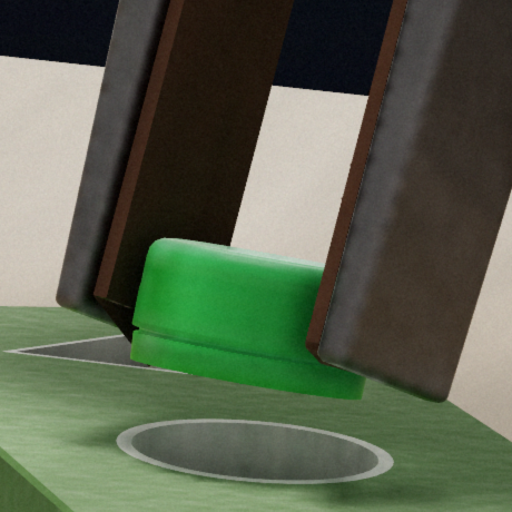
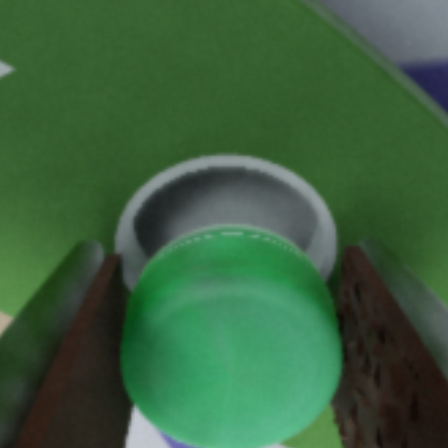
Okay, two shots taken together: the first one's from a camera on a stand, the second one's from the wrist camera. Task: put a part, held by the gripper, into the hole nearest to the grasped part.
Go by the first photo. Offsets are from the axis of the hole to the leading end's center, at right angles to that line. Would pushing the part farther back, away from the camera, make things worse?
No
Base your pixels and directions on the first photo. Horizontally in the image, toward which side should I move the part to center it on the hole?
The right.
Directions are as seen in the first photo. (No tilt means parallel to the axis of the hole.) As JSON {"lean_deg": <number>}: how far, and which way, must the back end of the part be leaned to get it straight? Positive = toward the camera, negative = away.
{"lean_deg": 9}
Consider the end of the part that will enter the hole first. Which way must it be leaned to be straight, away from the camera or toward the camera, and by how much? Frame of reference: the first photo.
Away from the camera, 9°
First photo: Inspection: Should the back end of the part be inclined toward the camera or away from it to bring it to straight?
The back end should be inclined 9° toward the camera.
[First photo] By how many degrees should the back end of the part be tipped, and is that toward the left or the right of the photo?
5°, toward the left.
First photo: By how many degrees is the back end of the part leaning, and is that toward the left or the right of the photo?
5°, toward the right.
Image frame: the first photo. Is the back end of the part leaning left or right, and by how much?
Right, 5°
